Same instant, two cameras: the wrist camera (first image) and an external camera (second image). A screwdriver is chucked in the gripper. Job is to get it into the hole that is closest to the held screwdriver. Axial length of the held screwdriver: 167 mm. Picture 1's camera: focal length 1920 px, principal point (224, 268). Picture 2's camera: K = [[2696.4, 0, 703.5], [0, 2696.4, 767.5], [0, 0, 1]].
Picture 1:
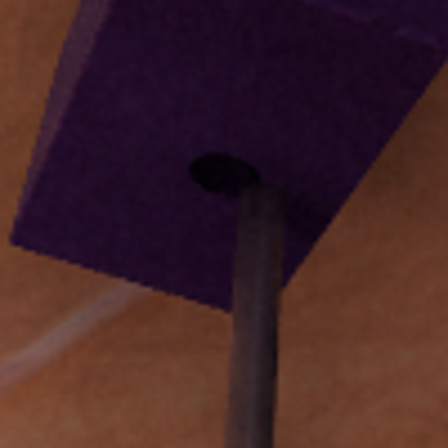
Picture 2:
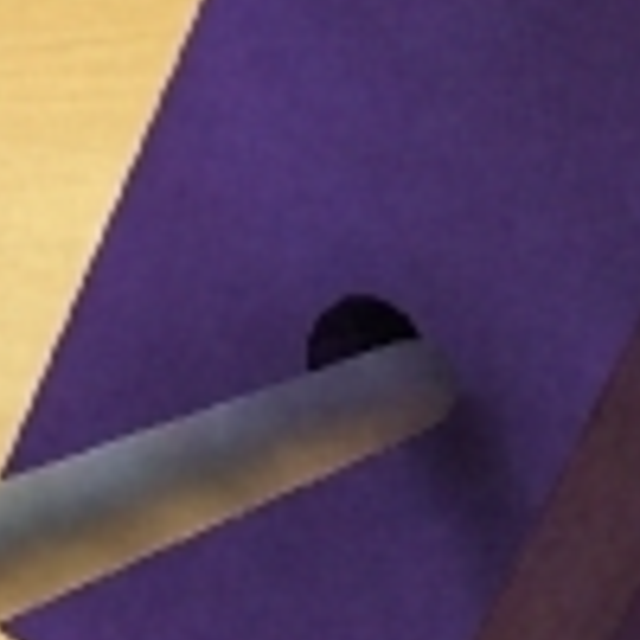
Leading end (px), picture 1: (262, 192)
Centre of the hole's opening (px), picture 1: (225, 175)
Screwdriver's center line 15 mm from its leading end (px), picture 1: (256, 321)
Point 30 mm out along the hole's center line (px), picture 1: (169, 438)
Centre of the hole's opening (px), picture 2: (366, 365)
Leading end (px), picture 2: (422, 381)
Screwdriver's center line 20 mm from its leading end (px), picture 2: (282, 440)
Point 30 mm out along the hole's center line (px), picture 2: (56, 439)
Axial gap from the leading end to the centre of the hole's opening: 2 mm
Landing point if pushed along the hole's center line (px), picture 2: (434, 378)
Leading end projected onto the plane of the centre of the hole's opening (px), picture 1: (264, 179)
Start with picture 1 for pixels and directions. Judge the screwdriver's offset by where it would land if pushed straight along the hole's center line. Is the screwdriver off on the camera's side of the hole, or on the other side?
the camera's side
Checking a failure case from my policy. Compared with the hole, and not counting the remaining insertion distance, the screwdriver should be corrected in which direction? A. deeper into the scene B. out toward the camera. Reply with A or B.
A
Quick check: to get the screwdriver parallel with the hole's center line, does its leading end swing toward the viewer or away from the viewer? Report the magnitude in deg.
1.2 degrees toward
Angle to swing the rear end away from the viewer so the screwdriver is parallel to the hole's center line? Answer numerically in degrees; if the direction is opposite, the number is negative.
1.2
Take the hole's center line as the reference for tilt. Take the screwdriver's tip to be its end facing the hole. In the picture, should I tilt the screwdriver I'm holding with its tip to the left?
No
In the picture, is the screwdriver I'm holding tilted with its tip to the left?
Yes
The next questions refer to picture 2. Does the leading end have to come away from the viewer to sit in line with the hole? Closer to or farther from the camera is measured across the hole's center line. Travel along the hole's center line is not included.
Yes
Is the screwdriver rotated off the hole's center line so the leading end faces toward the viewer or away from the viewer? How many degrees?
6.5 degrees away
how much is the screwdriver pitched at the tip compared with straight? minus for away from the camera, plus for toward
-6.5°
